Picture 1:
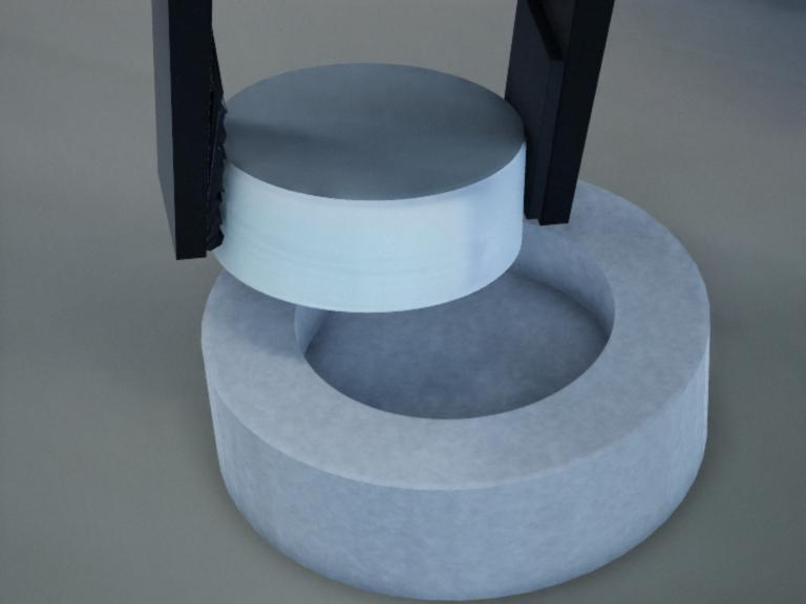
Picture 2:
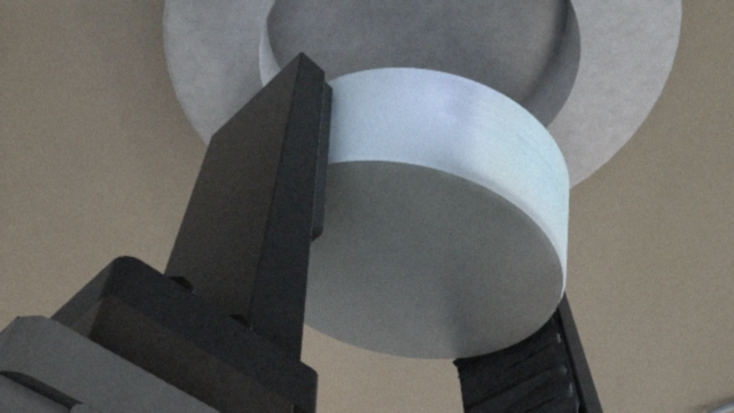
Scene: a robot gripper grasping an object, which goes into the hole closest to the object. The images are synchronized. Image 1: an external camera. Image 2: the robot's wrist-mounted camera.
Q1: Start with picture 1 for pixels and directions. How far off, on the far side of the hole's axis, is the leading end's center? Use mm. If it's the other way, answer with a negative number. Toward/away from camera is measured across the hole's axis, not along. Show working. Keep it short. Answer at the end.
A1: Picture 1: leading end at [365, 234], hole at [454, 311]
Picture 2: leading end at [415, 185], hole at [418, 72]
Let g be the gap along the axis, d the offset away from picture 1's camera, and s the offset to the right in picture 1
s ≈ -18.3 mm
In picture 1 it looks 18.2 mm out along the axis: 0.77 g + 0.64 d + 0.01 s = 18.2
In picture 2 it looks -2.1 mm across the axis (right is positive): -0.87 d - 0.49 s = -2.1
Solving: g = 13.3 mm, d = 12.7 mm
=> 12.7

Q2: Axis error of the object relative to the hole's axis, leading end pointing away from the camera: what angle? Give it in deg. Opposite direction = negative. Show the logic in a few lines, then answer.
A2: Leading end at [365, 234]
20 mm back along its center line: [366, 154]
If it were straight, that would be at [359, 161]
The difference has a component of 8.4 px away from the camera
At about 2.7 px/mm, that's 8.4 / 2.7 = 3.1 mm
Its rear end leans asin(3.1 / 20) = 9° that way, so its leading end points toward the camera
=> -9

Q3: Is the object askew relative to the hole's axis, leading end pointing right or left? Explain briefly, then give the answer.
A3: Leading end at [365, 234]
20 mm back along its center line: [366, 154]
If it were straight, that would be at [359, 161]
The difference has a component of 7.7 px right
At about 4.61 px/mm, that's 7.7 / 4.61 = 1.7 mm
Its rear end leans asin(1.7 / 20) = 5° that way, so its leading end points left
=> Left
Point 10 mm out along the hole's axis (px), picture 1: [452, 276]
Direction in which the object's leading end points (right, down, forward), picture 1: [-0.02, 0.86, 0.50]
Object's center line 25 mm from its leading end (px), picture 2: [399, 270]
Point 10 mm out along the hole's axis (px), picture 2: [420, 101]
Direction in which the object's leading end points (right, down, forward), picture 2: [0.18, -0.74, 0.64]
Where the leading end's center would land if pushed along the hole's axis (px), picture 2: [414, 145]
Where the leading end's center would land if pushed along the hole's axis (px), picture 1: [369, 281]

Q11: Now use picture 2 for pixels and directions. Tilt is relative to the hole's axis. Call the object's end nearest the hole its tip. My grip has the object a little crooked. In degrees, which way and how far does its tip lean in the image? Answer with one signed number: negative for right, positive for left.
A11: -10°

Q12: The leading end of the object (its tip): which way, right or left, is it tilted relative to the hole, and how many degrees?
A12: Right, 10°
